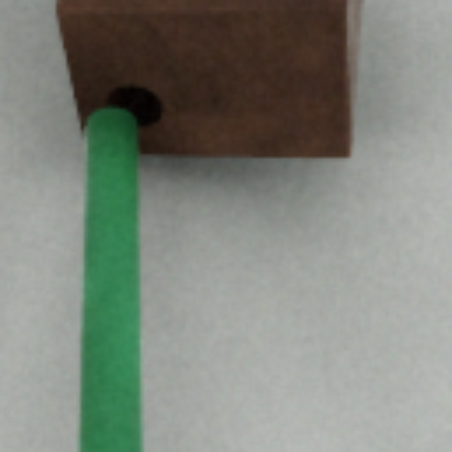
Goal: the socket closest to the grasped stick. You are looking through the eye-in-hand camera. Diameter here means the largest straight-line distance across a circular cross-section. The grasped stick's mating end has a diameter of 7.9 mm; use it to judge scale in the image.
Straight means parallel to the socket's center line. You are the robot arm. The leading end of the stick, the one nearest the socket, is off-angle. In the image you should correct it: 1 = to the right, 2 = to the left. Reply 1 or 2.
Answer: 1
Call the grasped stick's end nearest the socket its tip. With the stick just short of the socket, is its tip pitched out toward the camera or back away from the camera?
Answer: Back away from the camera
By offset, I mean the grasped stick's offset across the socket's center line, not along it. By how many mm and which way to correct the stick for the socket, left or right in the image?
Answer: 2.6 mm right
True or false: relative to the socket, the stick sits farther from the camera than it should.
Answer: True
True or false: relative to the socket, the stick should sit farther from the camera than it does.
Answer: False
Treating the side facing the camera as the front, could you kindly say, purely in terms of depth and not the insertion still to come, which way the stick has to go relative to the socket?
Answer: Toward the front
